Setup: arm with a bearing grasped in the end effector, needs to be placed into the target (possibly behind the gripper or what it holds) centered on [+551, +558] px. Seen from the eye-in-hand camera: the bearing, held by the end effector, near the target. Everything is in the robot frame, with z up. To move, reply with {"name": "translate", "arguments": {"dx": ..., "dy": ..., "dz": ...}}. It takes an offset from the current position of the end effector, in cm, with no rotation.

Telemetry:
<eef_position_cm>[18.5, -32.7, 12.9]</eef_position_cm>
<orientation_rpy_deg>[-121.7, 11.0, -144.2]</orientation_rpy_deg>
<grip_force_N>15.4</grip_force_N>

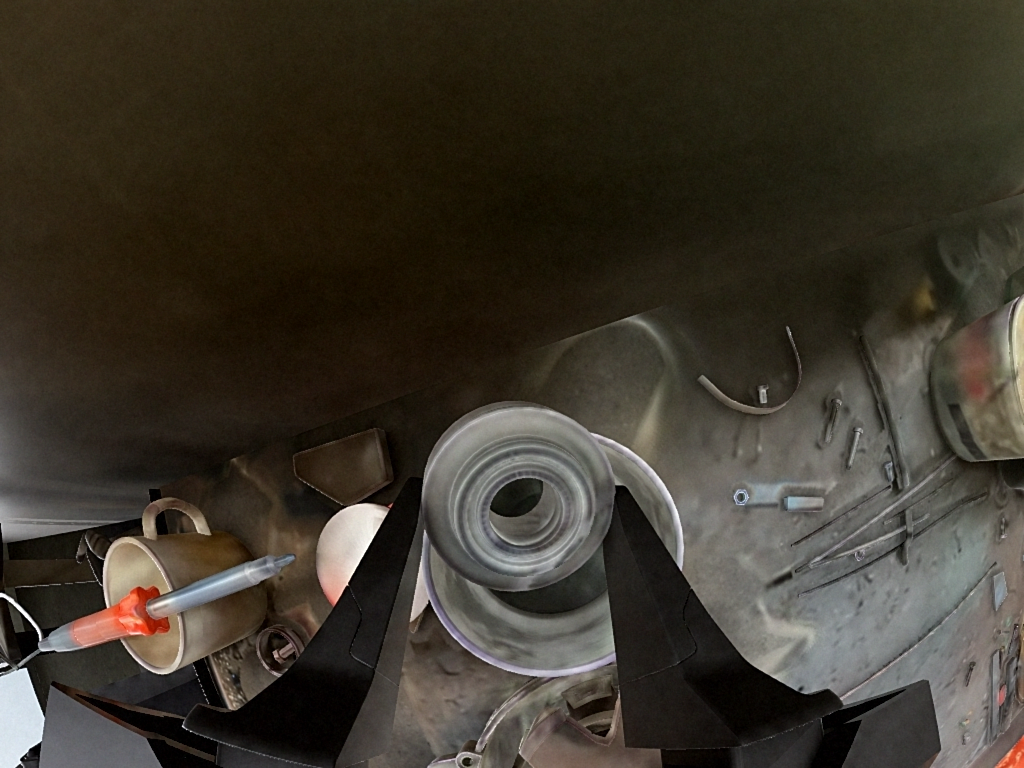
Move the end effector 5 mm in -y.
{"name": "translate", "arguments": {"dx": 0.0, "dy": -0.5, "dz": 0.0}}
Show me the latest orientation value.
[-121.7, 11.0, -144.2]
